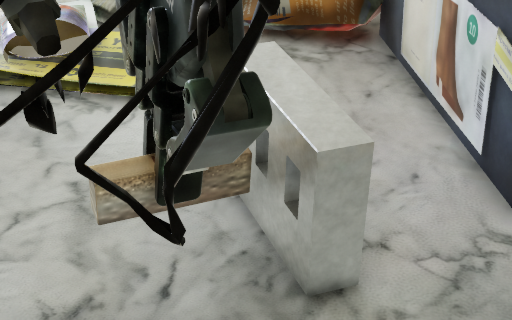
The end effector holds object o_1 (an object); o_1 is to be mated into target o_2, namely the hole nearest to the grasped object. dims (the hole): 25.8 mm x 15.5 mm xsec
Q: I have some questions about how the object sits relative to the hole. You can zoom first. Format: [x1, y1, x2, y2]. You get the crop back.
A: [80, 40, 330, 290]
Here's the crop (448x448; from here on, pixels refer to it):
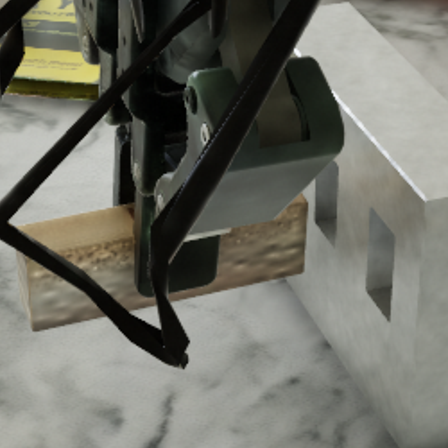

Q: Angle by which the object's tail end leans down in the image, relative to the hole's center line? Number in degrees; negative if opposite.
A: 1

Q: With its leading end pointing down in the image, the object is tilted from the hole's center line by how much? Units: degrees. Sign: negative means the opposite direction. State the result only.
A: -1

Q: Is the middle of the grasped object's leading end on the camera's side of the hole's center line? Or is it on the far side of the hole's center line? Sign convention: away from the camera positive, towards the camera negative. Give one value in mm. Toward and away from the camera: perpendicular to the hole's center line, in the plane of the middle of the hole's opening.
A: 5.5

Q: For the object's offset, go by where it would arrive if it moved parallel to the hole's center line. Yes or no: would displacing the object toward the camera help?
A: Yes

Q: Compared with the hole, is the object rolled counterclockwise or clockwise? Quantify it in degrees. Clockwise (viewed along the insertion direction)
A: Clockwise, 8 deg

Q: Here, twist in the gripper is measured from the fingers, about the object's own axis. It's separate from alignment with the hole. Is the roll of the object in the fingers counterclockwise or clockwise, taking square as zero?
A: Counterclockwise

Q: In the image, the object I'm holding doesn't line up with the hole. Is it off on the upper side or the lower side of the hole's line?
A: lower
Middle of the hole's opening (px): (326, 194)
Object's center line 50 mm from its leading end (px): (117, 260)
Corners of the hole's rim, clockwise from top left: (316, 139), (338, 166), (335, 250), (314, 221)
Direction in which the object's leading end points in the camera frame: [0.93, -0.19, 0.32]
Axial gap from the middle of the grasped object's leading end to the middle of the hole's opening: 7.5 mm
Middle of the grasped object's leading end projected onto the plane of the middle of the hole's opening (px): (323, 218)
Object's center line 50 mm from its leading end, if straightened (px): (117, 255)
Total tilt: 1 deg
